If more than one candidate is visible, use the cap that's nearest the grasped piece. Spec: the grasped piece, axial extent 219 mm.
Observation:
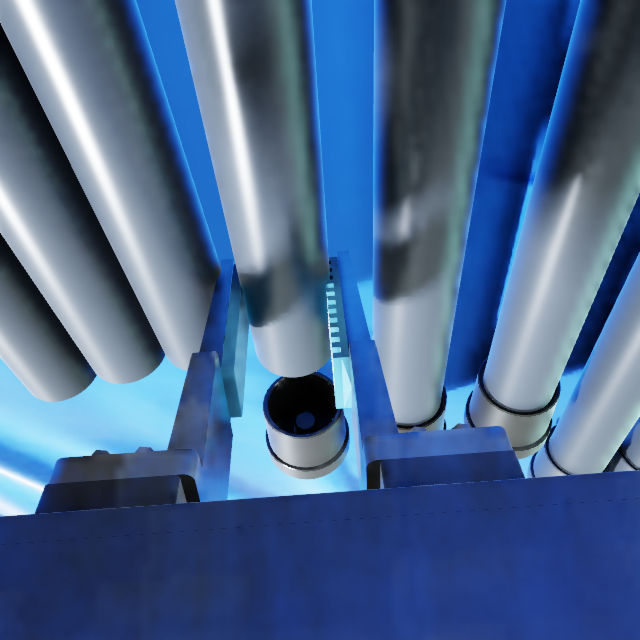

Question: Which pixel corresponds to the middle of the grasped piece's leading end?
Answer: [294, 345]
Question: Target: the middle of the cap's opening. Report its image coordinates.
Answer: [302, 402]
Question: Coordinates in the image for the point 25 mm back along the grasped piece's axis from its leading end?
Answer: [287, 294]
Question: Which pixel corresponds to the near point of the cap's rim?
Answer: [307, 433]
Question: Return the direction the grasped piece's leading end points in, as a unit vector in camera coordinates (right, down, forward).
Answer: [0.06, 0.61, 0.79]
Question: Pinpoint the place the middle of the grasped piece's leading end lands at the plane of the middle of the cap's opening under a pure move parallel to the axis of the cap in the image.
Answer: [304, 406]
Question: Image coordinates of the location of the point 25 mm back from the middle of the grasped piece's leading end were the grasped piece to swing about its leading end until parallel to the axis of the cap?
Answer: [287, 294]
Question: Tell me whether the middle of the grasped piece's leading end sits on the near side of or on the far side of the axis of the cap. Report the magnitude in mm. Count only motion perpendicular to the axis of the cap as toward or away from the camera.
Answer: 1.7 mm to the near side
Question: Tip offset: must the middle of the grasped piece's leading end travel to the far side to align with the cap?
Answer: yes
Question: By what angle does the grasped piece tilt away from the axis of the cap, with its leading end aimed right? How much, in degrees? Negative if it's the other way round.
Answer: 0
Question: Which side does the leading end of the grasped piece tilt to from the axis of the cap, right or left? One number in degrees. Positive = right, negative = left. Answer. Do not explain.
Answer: 0
